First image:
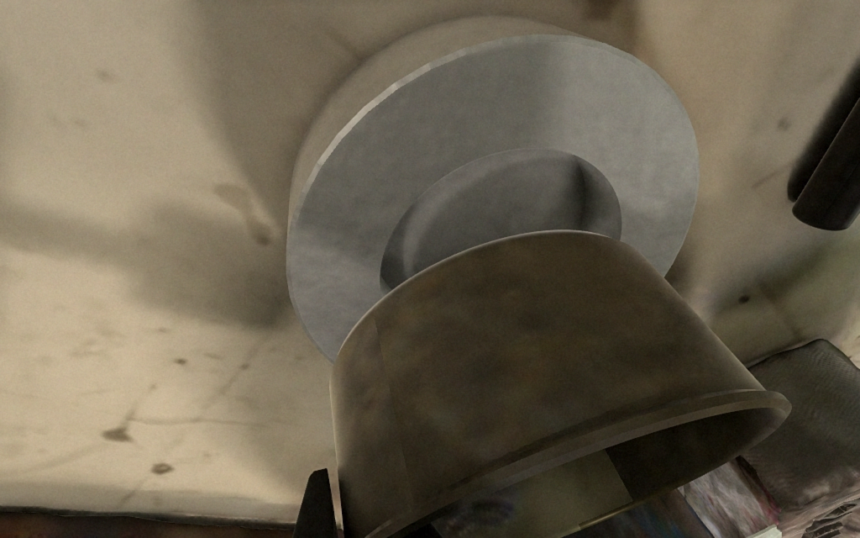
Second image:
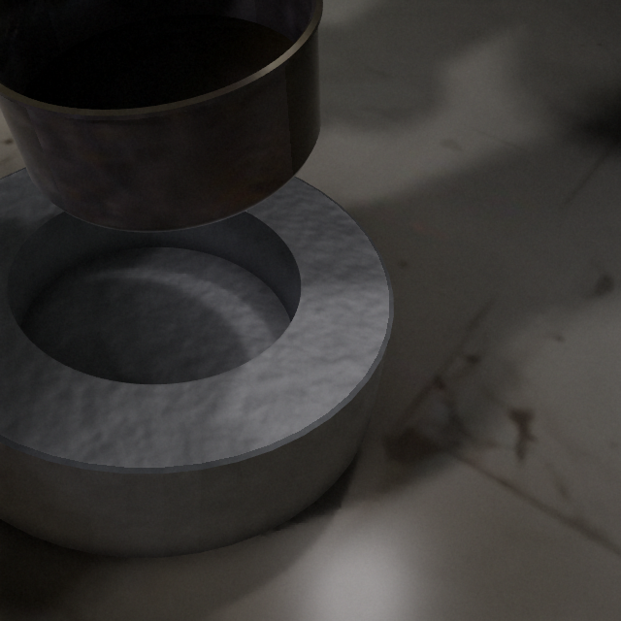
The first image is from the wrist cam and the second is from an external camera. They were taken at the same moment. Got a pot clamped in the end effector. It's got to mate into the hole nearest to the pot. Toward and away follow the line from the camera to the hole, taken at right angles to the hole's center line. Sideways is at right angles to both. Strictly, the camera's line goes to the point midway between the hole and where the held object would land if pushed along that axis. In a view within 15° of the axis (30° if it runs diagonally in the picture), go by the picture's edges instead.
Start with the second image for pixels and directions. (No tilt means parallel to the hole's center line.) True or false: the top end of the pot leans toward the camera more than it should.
True

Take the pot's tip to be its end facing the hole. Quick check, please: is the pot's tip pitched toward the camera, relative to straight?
No

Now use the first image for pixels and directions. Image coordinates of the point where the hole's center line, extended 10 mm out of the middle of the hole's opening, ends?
(516, 288)

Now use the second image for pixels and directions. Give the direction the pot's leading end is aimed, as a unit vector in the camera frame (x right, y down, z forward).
[0.07, 0.67, 0.74]

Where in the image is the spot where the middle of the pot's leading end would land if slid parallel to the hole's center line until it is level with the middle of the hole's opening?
(175, 237)

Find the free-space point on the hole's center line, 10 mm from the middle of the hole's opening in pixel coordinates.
(157, 249)

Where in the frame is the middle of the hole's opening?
(157, 276)

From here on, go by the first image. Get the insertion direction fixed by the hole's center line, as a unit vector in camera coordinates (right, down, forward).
[-0.22, -0.60, 0.77]

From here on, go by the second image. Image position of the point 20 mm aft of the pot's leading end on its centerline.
(162, 75)

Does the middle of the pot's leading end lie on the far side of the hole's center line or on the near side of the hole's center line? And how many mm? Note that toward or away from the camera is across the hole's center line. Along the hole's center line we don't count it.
17.6 mm to the far side

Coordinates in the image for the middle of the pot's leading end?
(176, 138)

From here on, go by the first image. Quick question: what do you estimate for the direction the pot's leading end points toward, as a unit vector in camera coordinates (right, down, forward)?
[-0.27, -0.72, 0.64]

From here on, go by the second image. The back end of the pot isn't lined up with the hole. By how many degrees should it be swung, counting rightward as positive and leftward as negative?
+10°

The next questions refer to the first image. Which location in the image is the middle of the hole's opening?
(504, 269)

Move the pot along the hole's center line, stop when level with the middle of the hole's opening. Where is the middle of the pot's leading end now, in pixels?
(453, 262)

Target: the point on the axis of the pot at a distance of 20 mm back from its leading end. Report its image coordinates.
(524, 420)

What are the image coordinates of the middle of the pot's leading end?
(491, 343)

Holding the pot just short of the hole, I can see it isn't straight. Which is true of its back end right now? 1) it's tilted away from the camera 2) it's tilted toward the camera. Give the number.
1

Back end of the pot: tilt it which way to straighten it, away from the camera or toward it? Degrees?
Toward the camera, 11°
